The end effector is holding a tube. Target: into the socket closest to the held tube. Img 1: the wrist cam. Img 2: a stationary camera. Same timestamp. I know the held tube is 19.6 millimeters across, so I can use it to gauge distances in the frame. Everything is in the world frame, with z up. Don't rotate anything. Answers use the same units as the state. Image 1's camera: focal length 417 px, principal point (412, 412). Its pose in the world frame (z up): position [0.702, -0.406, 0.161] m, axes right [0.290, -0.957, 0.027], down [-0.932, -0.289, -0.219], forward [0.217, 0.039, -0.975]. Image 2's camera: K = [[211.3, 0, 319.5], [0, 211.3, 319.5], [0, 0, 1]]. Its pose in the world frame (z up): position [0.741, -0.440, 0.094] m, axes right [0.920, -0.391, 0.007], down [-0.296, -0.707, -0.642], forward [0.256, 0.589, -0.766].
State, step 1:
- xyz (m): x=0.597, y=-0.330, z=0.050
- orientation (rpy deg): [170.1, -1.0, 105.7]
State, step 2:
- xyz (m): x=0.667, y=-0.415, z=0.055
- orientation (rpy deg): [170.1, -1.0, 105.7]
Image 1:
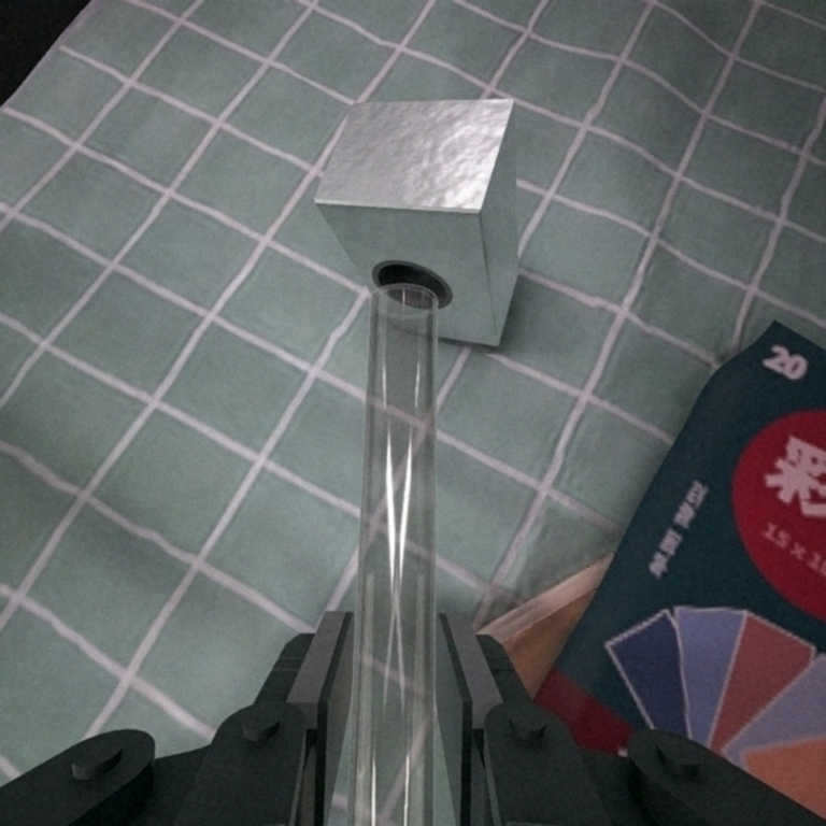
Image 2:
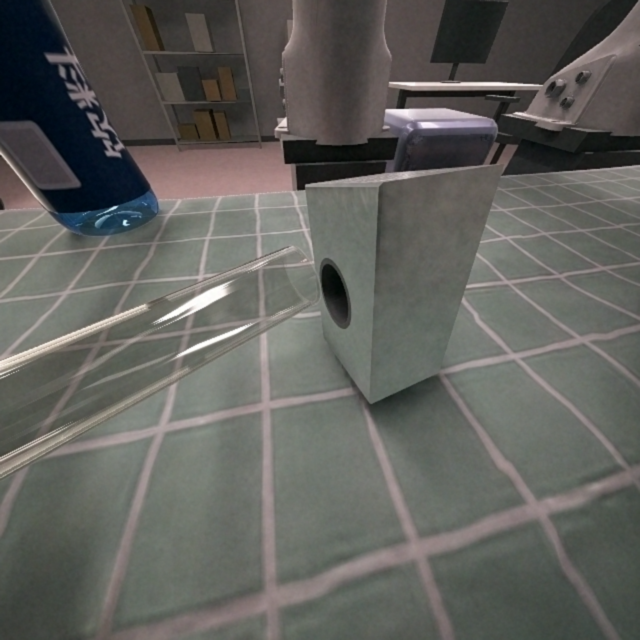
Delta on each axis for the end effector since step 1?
x=0.070, y=-0.085, z=0.005

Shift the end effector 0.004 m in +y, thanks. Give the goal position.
x=0.667, y=-0.411, z=0.055

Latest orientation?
[170.1, -1.0, 105.7]
